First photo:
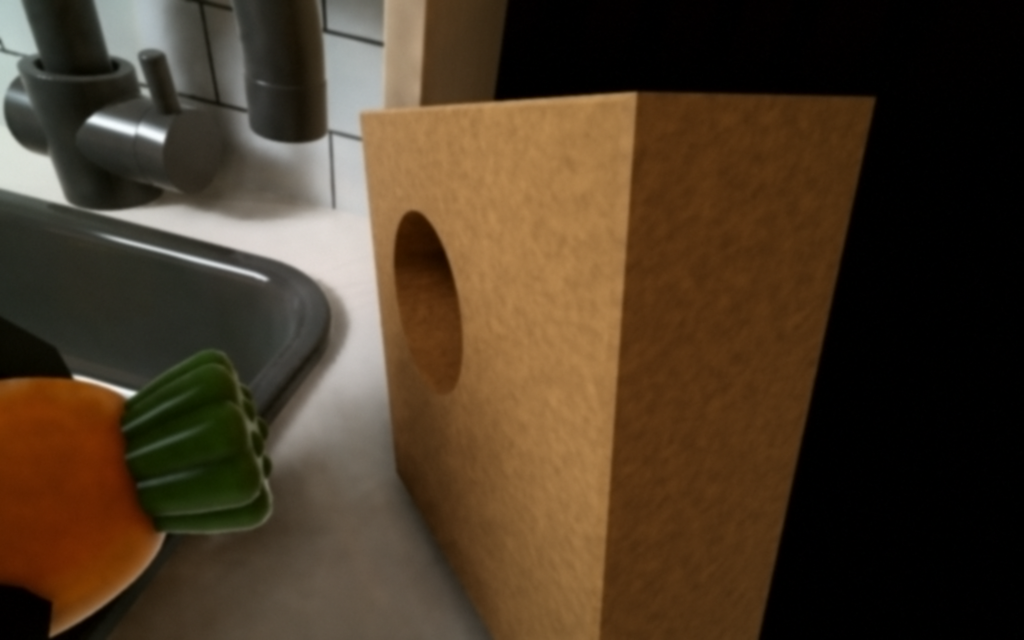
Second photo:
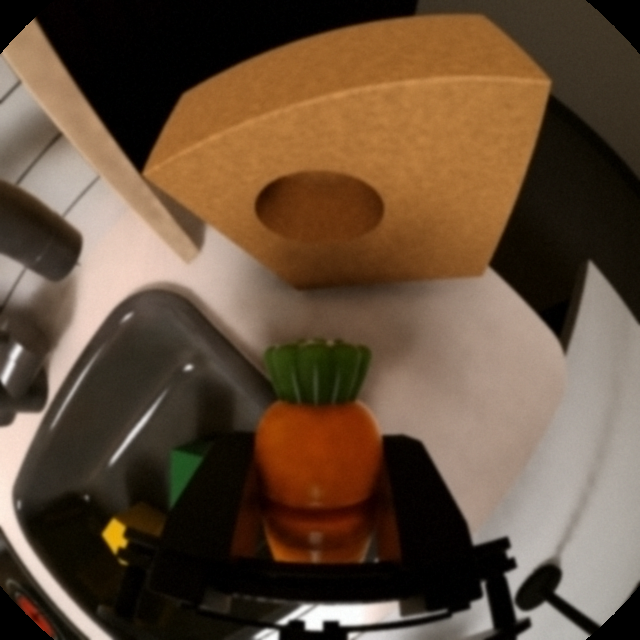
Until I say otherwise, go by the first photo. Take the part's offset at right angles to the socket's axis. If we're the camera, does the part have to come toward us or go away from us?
toward us
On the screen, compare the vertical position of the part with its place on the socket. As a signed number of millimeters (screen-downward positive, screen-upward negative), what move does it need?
-15.1 mm
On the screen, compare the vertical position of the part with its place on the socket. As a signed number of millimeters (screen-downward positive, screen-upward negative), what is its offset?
+15.1 mm
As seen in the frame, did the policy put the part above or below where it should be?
Below
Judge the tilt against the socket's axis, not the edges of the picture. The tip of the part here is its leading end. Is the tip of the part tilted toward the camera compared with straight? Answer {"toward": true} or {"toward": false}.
{"toward": true}
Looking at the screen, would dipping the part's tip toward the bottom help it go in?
Yes
